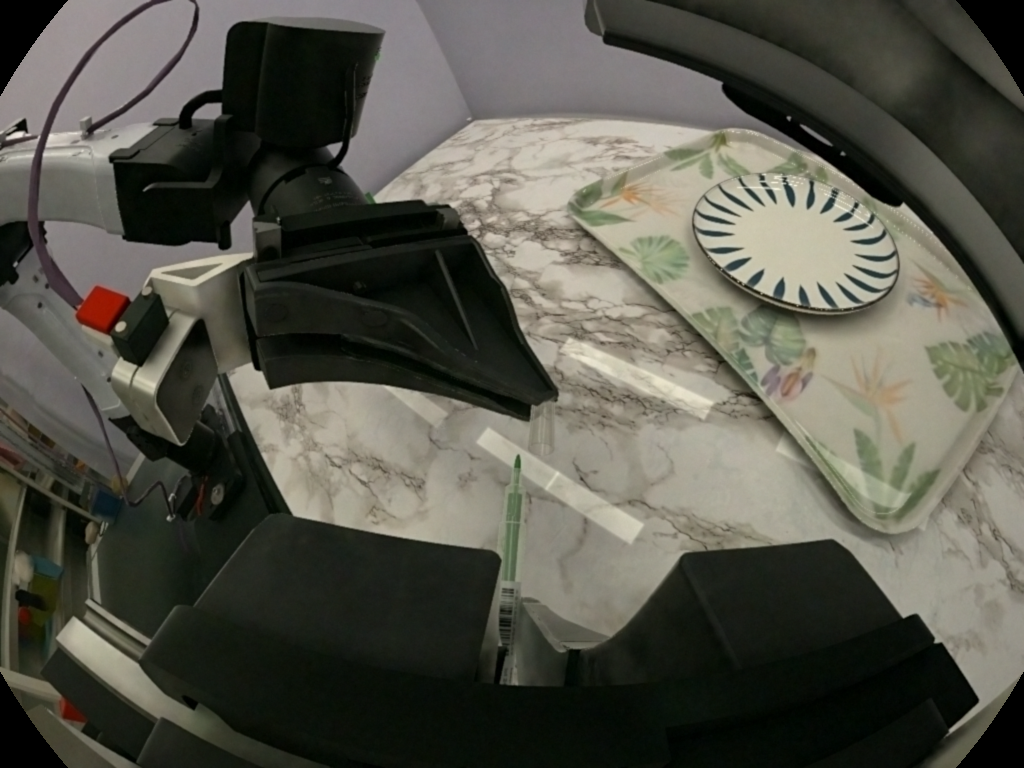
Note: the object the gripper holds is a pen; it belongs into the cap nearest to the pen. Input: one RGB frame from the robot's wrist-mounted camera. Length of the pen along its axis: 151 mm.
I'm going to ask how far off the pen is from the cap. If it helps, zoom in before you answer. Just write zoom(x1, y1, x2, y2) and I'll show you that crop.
zoom(470, 410, 590, 530)
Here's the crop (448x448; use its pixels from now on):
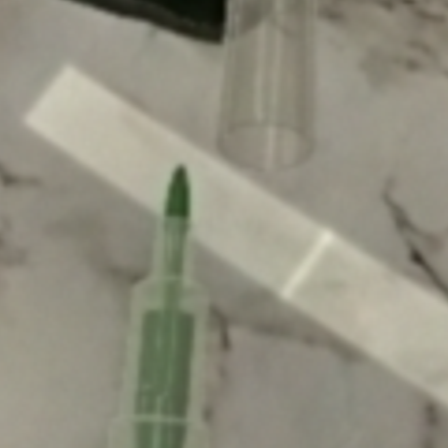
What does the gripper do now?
Tilt the pen's rear end 11° closer to the camera, pivoting on its leading end. Move the pen 9 mm right. Then push it straight in.
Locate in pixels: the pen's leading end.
(181, 164)
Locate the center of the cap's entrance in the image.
(265, 146)
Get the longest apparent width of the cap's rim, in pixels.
82 px
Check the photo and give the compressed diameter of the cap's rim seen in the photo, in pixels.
41 px
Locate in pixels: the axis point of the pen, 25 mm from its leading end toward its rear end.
(162, 403)
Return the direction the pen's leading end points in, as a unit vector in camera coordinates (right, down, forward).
[0.08, -0.88, 0.46]
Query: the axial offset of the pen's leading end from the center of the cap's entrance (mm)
3 mm
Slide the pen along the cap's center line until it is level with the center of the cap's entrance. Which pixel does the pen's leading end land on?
(183, 143)
